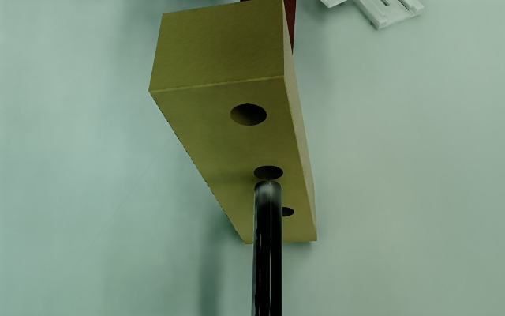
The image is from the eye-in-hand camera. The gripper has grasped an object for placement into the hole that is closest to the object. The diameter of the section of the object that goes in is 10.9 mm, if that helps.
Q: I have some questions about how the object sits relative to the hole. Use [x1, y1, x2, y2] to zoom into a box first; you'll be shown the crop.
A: [210, 130, 340, 260]
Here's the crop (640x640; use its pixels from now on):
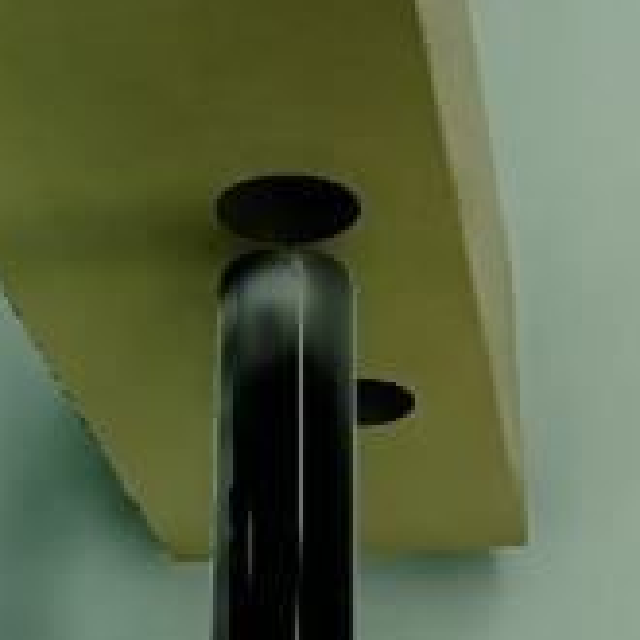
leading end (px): (287, 265)
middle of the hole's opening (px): (287, 210)
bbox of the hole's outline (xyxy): [214, 174, 360, 244]
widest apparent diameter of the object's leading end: 132 px
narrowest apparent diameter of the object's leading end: 50 px
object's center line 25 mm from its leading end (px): (283, 572)
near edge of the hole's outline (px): (287, 174)
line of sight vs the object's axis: 68°
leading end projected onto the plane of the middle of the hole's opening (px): (287, 220)
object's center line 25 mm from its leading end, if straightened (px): (286, 564)
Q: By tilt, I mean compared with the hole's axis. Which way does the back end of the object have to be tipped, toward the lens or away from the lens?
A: Toward the lens
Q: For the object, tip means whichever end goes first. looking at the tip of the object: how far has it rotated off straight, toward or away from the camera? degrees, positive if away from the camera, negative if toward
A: -5°
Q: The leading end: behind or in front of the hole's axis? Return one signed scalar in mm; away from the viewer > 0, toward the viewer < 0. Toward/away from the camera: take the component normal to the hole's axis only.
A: +1.8
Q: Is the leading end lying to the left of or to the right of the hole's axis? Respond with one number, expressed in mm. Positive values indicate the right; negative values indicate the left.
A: 0.0
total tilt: 5°
